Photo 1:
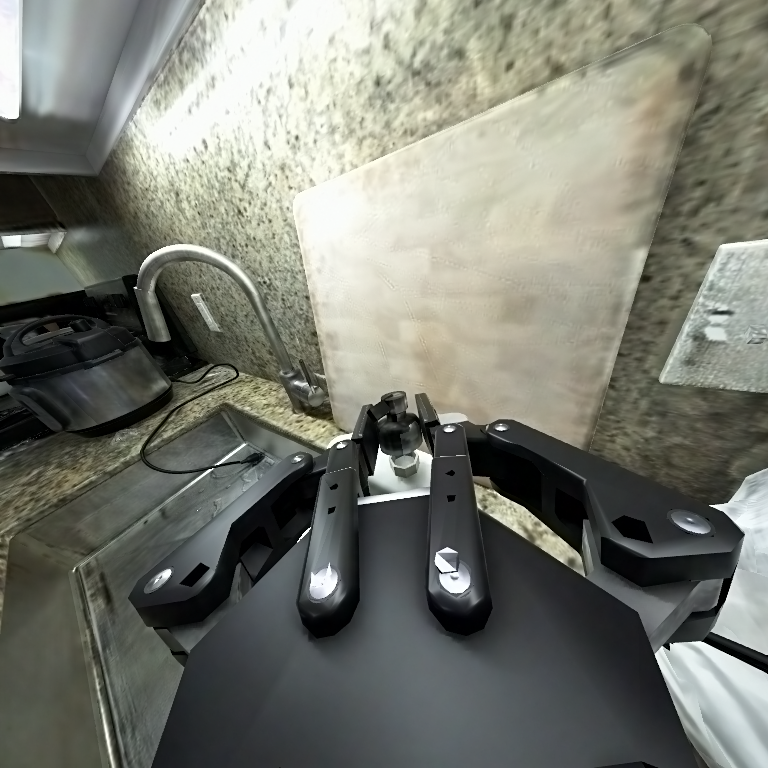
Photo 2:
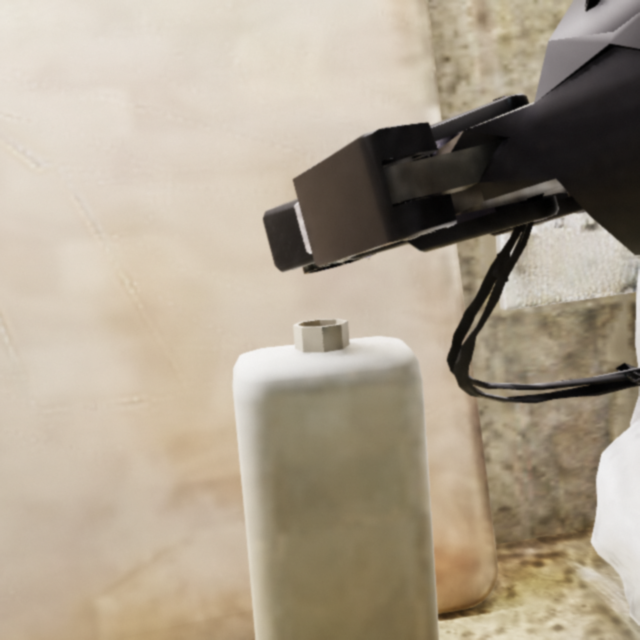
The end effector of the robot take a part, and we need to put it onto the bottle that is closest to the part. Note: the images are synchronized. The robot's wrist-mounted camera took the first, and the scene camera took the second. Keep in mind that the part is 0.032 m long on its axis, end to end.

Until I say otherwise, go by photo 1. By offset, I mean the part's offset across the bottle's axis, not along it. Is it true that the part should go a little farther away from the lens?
Yes

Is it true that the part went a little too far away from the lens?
No

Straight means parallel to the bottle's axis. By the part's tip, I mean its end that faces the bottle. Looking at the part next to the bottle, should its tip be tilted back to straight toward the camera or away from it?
Its tip should be tilted back away from the camera.

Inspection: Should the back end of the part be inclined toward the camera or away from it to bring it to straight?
The back end should be inclined 16° toward the camera.

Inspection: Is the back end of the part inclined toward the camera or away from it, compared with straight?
The back end is inclined 16° away from the camera.
